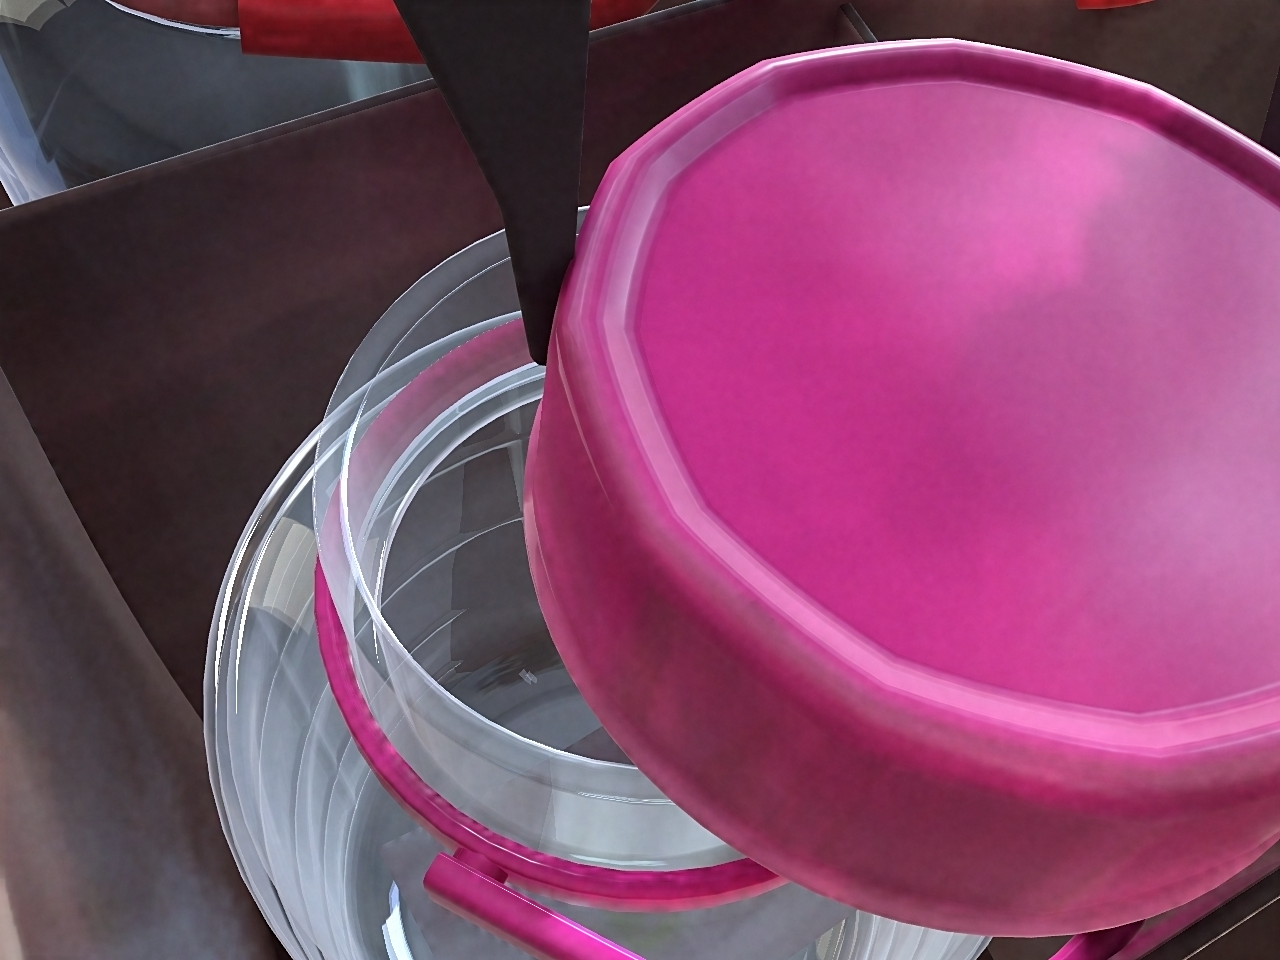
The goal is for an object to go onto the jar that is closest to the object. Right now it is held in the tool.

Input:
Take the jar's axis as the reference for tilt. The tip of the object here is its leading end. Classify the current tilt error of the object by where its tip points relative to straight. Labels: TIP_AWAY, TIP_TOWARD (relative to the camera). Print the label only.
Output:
TIP_TOWARD
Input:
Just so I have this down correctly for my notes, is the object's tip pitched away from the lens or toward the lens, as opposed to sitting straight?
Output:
Toward
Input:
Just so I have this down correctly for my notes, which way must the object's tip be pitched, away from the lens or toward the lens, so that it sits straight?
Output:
Away
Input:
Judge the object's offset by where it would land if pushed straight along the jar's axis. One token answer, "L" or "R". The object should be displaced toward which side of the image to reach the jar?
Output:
L
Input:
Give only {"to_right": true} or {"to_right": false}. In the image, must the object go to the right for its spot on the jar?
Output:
{"to_right": false}
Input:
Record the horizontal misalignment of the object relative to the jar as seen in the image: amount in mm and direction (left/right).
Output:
38.8 mm right
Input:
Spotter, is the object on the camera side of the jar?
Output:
Yes
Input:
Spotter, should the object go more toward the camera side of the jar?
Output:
No
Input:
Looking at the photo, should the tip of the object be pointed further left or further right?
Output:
It should be pointed further right.
